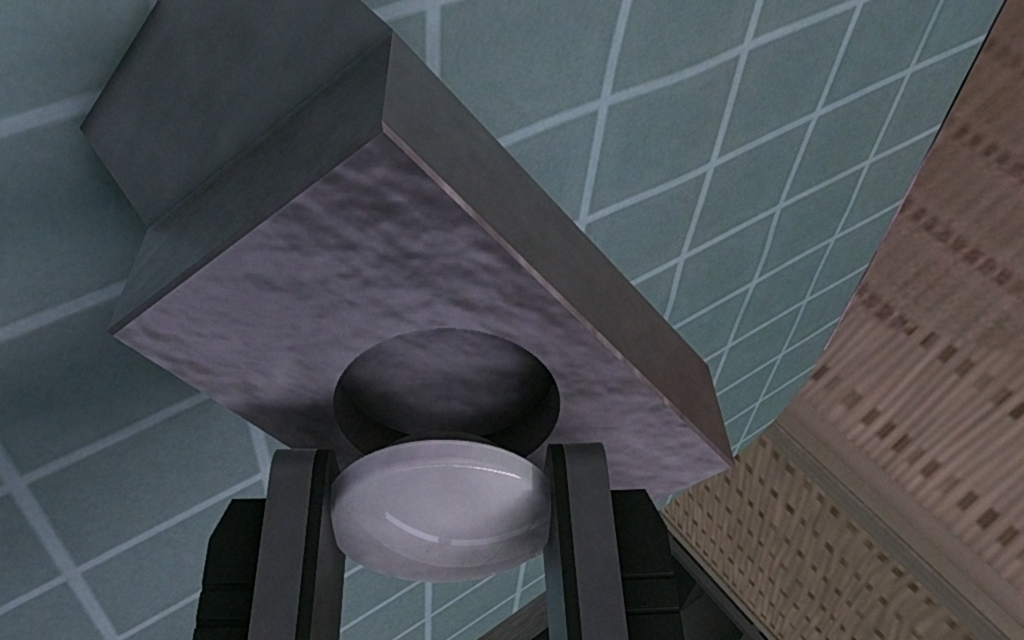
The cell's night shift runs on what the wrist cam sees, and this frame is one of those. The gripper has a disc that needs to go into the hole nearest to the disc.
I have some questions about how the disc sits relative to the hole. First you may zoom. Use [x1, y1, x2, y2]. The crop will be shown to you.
[230, 180, 690, 640]
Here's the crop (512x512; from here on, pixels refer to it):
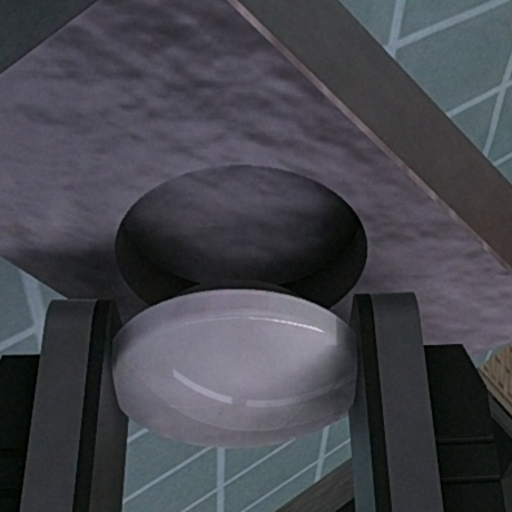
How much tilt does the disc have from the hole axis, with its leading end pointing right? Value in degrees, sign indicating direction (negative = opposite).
0
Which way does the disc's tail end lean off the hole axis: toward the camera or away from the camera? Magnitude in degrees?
away, 3°
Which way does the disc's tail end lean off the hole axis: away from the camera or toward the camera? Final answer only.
away
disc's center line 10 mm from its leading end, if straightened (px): (235, 399)
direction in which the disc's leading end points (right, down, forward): [-0.04, -0.72, 0.69]
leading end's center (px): (237, 327)
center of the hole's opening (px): (242, 255)
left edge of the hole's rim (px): (114, 254)
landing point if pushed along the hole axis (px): (238, 286)
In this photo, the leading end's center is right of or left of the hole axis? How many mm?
left, 0.5 mm
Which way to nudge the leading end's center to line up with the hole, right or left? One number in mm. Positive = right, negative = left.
+0.5
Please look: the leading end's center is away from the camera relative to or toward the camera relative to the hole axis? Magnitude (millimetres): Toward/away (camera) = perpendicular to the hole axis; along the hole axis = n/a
away, 5.8 mm
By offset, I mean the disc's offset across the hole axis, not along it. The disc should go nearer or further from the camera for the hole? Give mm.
Nearer, 5.8 mm.
